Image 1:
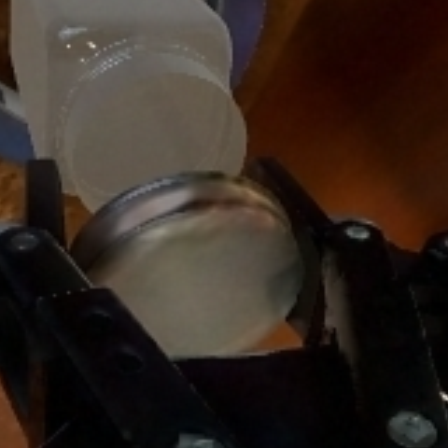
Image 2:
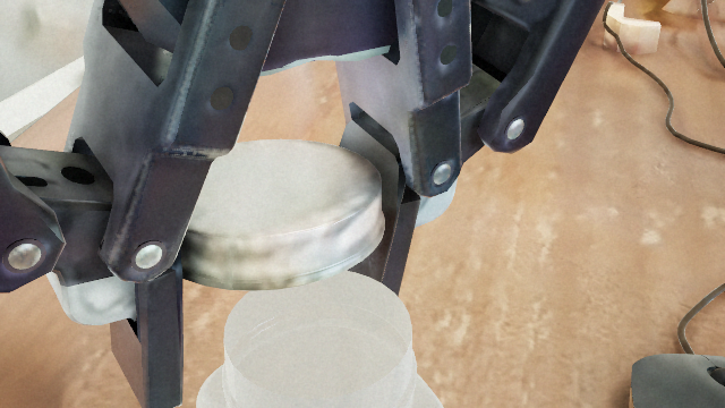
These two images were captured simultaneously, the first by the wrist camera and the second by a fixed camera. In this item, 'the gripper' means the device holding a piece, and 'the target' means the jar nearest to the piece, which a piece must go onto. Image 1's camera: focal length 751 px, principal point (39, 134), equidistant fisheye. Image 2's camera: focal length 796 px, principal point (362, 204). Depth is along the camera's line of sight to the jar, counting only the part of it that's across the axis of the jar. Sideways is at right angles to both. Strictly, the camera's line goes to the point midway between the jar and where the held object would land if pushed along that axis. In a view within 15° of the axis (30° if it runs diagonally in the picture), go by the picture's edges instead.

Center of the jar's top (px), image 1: (162, 158)
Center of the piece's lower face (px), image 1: (179, 262)
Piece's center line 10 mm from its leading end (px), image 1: (190, 300)
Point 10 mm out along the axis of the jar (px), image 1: (176, 184)
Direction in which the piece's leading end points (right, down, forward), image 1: [-0.07, -0.56, 0.83]
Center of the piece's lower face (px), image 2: (269, 230)
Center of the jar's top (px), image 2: (318, 326)
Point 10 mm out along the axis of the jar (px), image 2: (316, 285)
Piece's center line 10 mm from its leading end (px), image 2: (266, 183)
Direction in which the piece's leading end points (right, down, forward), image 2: [0.02, 0.90, 0.44]
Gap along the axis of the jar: 14.4 mm
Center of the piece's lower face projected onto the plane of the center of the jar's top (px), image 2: (274, 287)
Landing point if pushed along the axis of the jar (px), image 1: (160, 221)

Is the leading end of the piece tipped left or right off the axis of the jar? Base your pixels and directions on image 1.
Right

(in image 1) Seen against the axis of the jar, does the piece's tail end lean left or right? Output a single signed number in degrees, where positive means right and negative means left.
-5

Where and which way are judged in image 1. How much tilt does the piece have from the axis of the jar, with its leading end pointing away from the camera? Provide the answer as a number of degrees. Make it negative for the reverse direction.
-4

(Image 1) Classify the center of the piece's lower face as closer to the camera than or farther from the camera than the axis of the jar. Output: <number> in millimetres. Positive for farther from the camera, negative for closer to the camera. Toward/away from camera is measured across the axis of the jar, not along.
14.1

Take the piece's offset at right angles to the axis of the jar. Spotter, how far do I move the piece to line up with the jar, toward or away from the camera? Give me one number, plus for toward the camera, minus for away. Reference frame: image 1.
+14.1 mm
